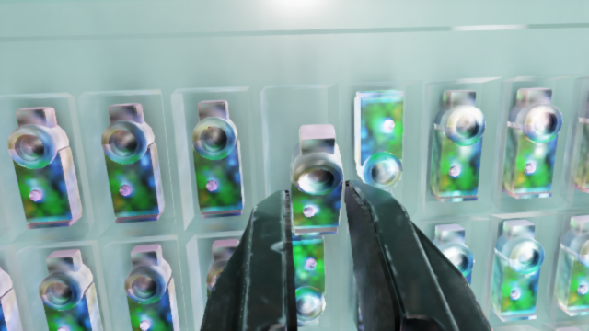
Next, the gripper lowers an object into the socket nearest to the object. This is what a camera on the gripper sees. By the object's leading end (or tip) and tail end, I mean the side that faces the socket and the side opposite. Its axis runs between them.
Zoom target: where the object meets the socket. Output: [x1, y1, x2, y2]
[120, 21, 430, 331]
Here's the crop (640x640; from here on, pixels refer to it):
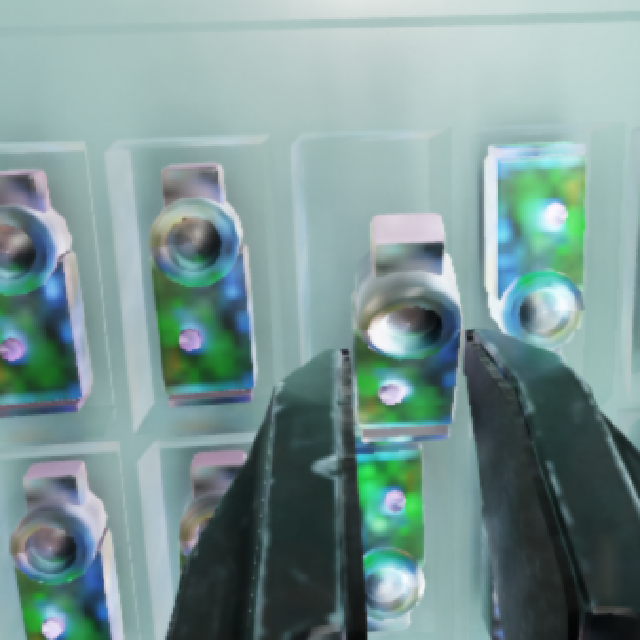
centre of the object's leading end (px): x=403, y=312
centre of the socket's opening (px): x=375, y=280
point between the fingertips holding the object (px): x=402, y=348
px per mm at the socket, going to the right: 7.2
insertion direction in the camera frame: [-0.09, -0.23, 0.97]

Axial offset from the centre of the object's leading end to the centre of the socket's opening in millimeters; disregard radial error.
Hard to tell when looking along the axis: about 5 to 17 mm. A side view would help.
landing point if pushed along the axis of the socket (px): x=392, y=293

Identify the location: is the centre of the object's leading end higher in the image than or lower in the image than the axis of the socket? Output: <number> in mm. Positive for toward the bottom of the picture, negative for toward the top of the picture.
1.9

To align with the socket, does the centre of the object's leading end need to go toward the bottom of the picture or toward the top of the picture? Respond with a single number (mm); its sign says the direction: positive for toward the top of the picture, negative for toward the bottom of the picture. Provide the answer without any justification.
1.9

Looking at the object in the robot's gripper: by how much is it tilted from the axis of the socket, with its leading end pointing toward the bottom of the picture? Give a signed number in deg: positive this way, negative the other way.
-31
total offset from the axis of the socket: 3.1 mm
